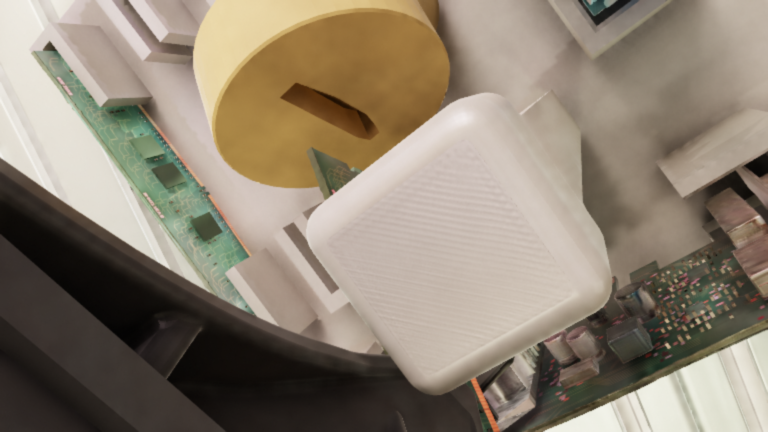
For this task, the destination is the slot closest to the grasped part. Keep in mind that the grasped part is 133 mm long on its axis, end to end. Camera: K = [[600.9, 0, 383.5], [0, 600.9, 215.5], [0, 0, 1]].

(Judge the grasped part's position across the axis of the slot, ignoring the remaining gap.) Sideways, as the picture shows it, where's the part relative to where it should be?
Too far left
